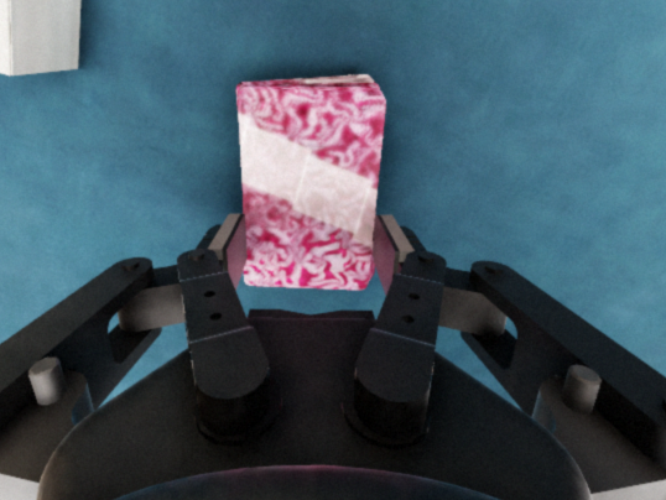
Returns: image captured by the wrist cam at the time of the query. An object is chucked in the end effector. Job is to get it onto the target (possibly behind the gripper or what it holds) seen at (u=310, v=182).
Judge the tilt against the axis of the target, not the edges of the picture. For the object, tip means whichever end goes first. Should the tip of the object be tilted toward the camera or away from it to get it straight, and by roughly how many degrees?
Toward the camera, 7°
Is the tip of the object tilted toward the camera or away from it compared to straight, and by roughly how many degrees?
Away from the camera, 7°
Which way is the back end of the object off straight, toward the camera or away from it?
Toward the camera, by 7°.
